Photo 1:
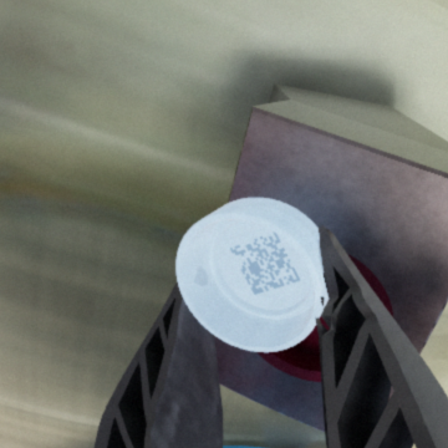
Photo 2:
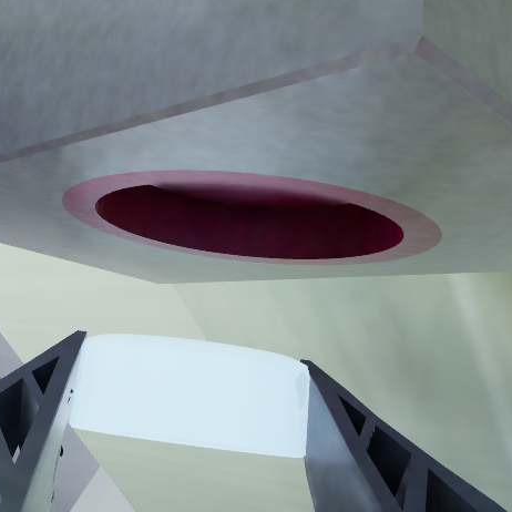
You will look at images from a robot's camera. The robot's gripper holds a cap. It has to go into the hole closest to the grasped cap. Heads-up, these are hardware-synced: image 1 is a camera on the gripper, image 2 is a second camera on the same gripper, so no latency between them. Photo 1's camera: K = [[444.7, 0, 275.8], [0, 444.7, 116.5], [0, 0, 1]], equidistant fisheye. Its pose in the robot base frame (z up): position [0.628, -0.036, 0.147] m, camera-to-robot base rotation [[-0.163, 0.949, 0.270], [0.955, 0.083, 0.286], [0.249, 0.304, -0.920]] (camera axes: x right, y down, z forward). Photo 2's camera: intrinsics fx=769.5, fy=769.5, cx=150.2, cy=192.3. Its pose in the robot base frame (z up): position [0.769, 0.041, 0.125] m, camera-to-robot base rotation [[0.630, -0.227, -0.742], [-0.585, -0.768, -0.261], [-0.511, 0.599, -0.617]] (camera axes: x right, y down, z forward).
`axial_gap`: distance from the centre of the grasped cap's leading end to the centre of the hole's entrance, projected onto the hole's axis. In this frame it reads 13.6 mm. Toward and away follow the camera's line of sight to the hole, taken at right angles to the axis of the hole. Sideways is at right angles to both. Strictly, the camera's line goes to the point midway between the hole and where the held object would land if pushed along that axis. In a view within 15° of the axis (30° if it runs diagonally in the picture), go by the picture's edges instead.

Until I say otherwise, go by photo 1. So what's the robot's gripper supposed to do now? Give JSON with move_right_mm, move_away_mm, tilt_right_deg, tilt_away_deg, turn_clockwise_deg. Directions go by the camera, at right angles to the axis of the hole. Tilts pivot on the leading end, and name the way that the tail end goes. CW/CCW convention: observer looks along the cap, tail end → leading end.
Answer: {"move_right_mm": 16.7, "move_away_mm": 14.7, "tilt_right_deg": -1, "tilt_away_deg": -1, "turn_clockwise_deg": 0}
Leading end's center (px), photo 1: (266, 263)
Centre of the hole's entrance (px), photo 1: (310, 317)
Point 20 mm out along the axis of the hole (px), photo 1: (284, 359)
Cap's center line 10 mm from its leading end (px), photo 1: (248, 282)
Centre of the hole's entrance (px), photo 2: (245, 227)
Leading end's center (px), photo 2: (195, 350)
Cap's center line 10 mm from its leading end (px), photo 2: (187, 422)
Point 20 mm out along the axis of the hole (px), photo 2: (228, 398)
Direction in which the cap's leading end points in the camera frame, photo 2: [0.12, -0.95, 0.28]
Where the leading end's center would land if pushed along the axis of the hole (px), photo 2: (205, 256)
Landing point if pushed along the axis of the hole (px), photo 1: (286, 242)
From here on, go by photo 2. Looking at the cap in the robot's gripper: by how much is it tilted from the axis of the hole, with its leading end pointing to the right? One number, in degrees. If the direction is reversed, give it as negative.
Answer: 0.0
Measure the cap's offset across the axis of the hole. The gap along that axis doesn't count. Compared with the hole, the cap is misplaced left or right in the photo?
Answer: Left
